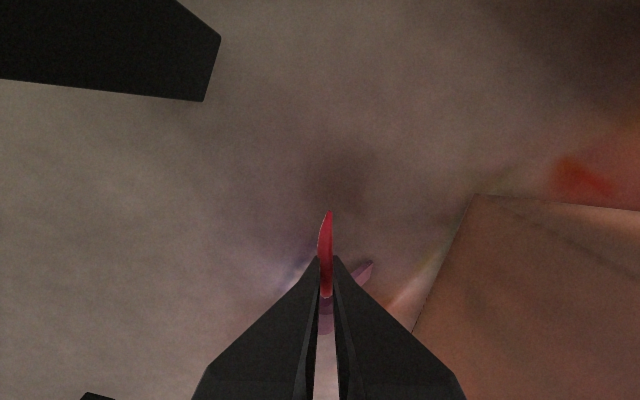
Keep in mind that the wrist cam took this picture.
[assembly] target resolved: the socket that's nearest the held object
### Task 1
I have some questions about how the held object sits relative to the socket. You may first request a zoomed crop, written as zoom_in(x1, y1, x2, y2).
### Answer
zoom_in(290, 240, 410, 360)
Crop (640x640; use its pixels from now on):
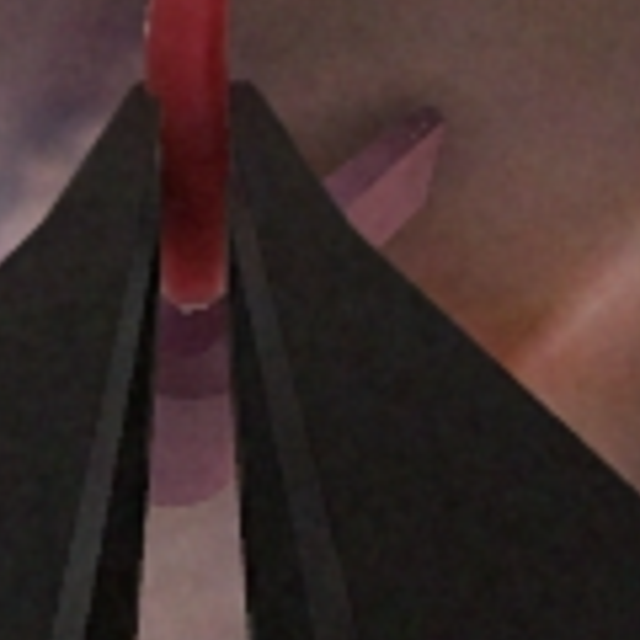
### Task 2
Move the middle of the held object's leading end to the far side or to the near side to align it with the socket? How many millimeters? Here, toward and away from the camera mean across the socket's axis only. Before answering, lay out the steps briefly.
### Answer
Leading end at (192, 296), socket at (181, 319)
Gap along the axis ≈ 9.9 mm
Pushed straight in, it lands at (183, 355)
Its miss has a component of 35.6 px to the near side
Scale that way ≈ 7.09 px/mm
Offset = 35.6 / 7.09 = 5.0 mm
Final answer: 5.0 mm to the far side
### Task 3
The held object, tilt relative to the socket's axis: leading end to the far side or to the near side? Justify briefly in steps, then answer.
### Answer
Leading end at (192, 296)
30 mm back along its center line: (191, 99)
If it were straight, that would be at (223, 91)
The difference has a component of 11.5 px to the near side
At about 6.26 px/mm, that's 11.5 / 6.26 = 1.8 mm
Its back end leans asin(1.8 / 30) = 3° that way, so its leading end points to the far side
Final answer: Far side
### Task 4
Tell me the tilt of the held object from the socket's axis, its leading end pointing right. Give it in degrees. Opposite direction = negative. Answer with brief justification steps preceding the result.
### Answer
Leading end at (192, 296)
30 mm back along its center line: (191, 99)
If it were straight, that would be at (223, 91)
The difference has a component of 30.1 px left
At about 9.56 px/mm, that's 30.1 / 9.56 = 3.1 mm
Its back end leans asin(3.1 / 30) = 6° that way, so its leading end points right
Final answer: +6
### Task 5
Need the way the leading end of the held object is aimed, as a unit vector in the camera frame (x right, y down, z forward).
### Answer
[0.01, 0.90, 0.44]
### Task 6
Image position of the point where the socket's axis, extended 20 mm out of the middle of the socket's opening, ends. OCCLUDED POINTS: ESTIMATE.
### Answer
(199, 198)
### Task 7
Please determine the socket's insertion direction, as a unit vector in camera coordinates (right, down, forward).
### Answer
[-0.10, 0.91, 0.39]
